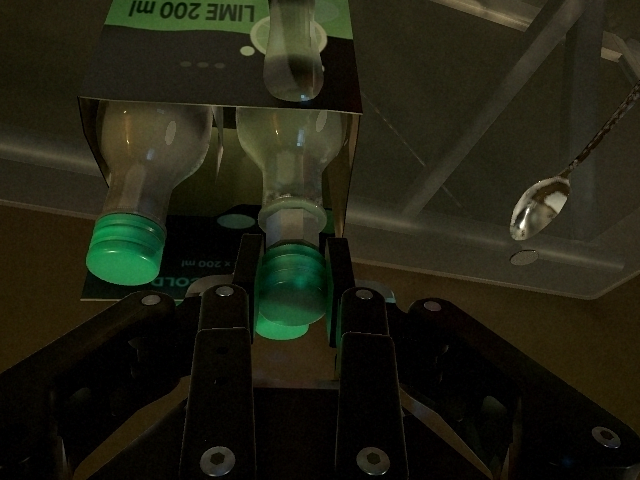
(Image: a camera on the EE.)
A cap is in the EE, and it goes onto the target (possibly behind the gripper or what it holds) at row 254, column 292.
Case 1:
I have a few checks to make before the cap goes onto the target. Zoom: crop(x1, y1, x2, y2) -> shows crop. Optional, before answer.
crop(220, 210, 340, 330)
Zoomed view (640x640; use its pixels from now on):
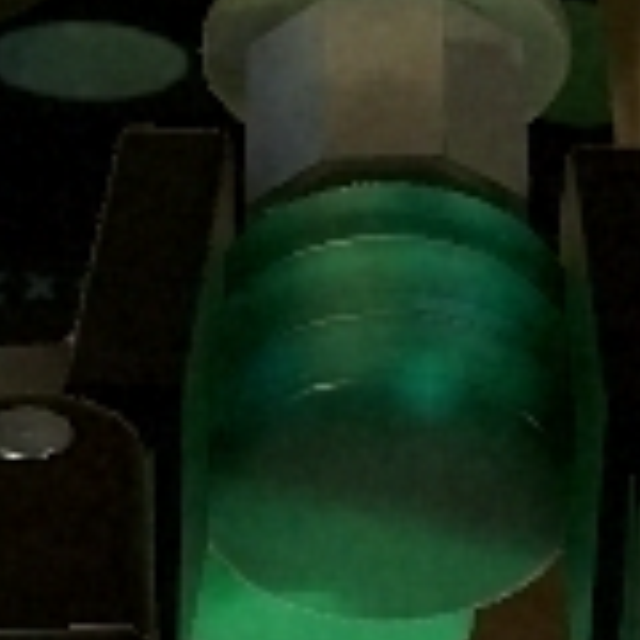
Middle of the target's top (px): [388, 235]
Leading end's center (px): [389, 319]
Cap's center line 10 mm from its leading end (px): [388, 430]
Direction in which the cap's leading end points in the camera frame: [-0.04, -0.67, 0.74]
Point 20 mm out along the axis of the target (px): [388, 502]
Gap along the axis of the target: 5.4 mm
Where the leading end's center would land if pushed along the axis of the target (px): [389, 250]
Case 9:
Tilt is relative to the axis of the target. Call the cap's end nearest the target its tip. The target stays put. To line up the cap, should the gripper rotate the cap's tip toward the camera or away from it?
Rotate the tip 13.9° toward the camera.
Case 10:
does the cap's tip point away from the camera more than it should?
yes
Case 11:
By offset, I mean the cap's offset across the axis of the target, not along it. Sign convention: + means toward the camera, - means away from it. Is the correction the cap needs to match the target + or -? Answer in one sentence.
The correction is +.
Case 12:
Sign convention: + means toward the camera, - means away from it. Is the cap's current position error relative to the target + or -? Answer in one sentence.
The error is -.
